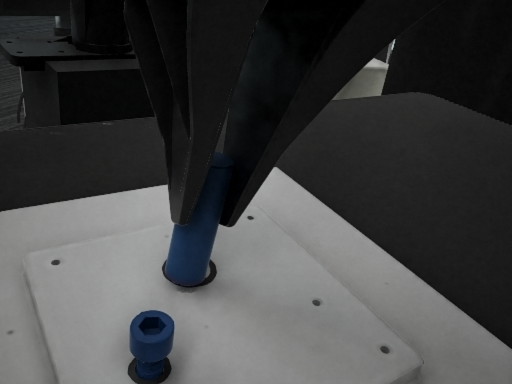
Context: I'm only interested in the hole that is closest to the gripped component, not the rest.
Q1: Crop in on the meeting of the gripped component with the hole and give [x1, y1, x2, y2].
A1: [110, 90, 330, 310]
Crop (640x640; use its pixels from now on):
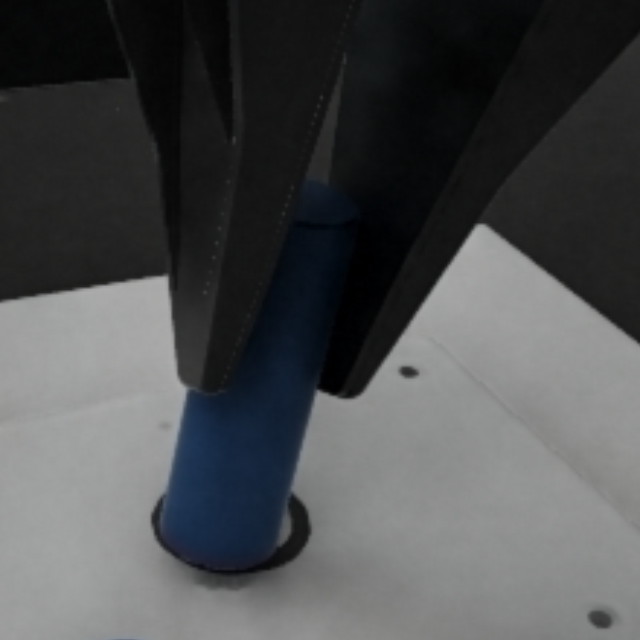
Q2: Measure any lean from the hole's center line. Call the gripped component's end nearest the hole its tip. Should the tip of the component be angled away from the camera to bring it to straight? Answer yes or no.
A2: yes
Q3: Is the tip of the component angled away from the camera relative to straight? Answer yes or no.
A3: no
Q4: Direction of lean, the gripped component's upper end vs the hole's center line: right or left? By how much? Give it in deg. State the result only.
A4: Right, 6 degrees
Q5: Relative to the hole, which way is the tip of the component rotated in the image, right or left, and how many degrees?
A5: Left, 6 degrees
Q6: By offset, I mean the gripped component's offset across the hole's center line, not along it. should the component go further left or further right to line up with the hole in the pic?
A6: further right
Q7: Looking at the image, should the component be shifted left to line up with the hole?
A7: No
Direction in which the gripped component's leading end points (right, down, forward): [-0.25, 0.88, 0.39]
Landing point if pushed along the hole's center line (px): (217, 546)
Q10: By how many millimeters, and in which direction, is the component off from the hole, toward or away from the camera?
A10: 5.7 mm toward the camera
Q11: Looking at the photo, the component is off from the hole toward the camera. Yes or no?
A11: Yes
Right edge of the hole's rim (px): (292, 524)
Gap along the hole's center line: 2.0 mm
